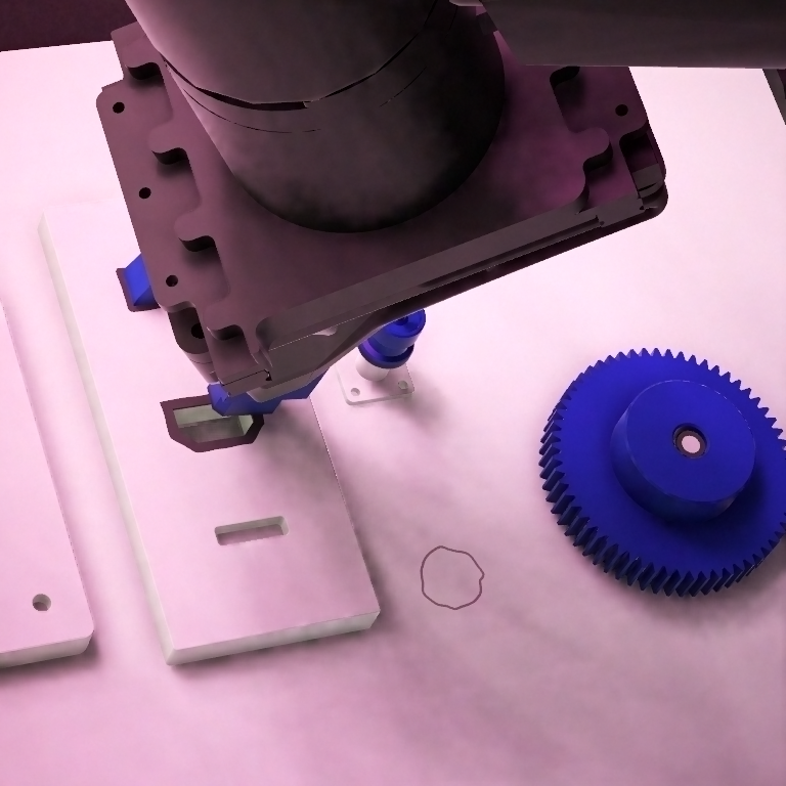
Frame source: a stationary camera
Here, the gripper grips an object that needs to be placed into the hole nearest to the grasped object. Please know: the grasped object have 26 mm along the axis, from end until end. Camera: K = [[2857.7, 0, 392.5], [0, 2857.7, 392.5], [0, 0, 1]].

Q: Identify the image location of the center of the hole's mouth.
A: (215, 421)

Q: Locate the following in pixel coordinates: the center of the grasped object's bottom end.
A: (243, 400)

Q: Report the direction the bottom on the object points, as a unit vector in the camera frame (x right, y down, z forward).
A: [-0.38, 0.48, 0.79]

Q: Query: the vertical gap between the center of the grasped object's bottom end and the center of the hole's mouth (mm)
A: 2.1

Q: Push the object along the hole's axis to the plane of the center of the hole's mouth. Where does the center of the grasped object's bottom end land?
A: (241, 404)

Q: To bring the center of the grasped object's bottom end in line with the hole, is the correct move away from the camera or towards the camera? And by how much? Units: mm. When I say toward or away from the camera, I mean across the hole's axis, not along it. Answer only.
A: 7.0 mm towards

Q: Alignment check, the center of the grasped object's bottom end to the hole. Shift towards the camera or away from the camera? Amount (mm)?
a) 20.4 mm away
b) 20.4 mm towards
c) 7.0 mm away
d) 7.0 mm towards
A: d

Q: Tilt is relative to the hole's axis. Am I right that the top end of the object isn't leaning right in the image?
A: No

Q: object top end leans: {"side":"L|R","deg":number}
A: {"side":"R","deg":6}

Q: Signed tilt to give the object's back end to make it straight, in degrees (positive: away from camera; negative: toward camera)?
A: -3°
